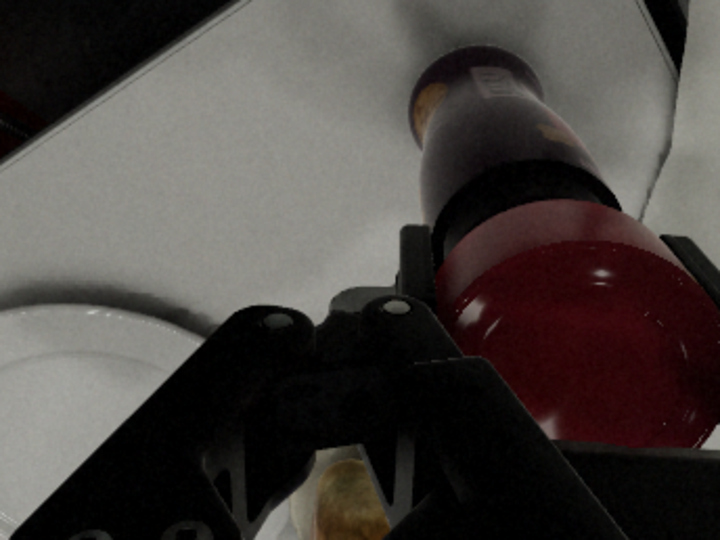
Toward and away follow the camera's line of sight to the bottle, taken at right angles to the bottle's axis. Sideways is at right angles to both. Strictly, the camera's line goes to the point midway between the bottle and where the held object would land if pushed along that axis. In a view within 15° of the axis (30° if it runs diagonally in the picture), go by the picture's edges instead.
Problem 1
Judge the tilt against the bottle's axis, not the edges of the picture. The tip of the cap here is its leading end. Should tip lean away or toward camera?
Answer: toward
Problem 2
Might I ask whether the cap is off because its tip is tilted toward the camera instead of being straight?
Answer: No
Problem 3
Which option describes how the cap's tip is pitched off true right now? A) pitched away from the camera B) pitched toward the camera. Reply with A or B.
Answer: A
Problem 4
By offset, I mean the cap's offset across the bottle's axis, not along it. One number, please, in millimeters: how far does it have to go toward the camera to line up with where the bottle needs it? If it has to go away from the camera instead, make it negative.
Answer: -12 mm
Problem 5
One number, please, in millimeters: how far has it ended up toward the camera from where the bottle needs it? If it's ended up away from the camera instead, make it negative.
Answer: +12 mm
